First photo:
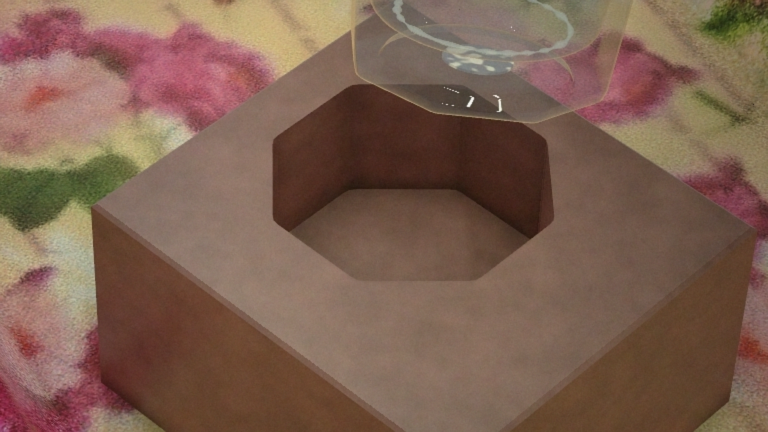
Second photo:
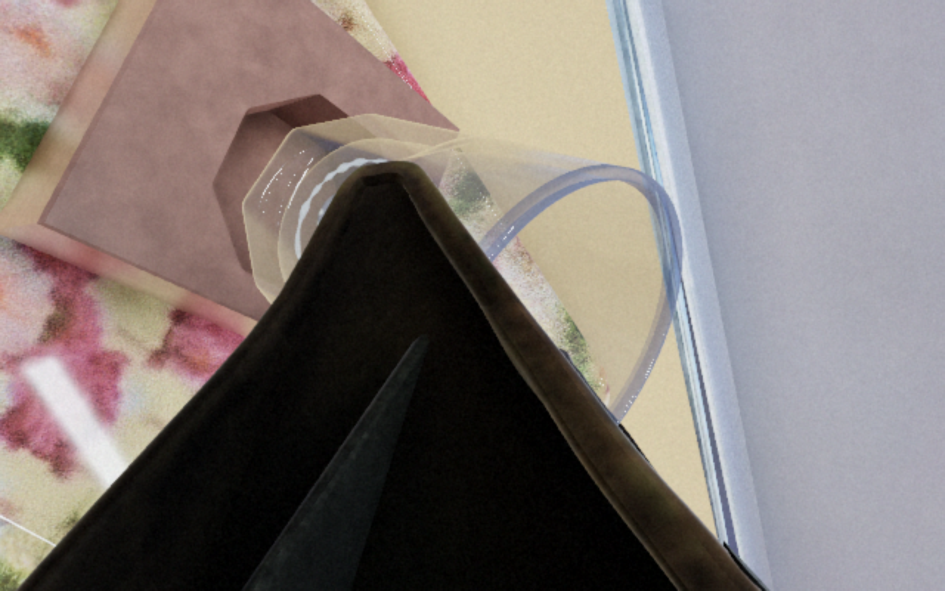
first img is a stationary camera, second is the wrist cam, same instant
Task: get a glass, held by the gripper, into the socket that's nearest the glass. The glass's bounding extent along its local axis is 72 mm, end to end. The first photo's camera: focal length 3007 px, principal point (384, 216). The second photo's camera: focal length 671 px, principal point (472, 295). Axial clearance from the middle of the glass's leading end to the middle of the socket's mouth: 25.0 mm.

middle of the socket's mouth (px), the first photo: (411, 179)
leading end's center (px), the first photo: (475, 71)
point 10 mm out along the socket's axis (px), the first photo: (413, 141)
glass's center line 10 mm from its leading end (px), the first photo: (483, 21)
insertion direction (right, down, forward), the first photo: [-0.03, 0.70, 0.71]
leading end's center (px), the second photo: (337, 215)
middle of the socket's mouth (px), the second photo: (315, 198)
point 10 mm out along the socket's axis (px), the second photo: (335, 196)
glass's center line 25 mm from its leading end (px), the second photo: (400, 253)
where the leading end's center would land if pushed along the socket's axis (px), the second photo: (283, 220)
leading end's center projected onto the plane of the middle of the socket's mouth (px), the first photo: (469, 169)
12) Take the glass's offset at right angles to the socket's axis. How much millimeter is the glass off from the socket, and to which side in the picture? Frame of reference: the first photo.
10.7 mm to the right
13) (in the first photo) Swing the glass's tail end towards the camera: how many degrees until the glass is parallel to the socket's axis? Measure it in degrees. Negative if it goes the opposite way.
21
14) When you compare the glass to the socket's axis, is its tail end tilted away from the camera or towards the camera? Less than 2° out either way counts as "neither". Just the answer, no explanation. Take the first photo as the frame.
away
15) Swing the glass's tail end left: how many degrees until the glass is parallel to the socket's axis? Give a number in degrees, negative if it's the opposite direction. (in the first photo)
5
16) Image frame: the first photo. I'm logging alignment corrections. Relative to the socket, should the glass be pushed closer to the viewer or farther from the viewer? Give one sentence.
It should be pushed closer to the viewer.
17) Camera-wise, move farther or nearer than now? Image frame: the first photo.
Nearer
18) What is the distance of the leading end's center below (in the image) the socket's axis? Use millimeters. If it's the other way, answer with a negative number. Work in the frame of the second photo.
4.7
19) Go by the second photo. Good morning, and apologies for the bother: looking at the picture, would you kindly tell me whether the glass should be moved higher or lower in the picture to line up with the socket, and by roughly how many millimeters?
Higher, by 4.7 mm
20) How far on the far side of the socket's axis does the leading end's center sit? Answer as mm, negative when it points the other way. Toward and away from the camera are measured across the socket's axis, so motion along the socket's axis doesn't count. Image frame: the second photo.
-10.2
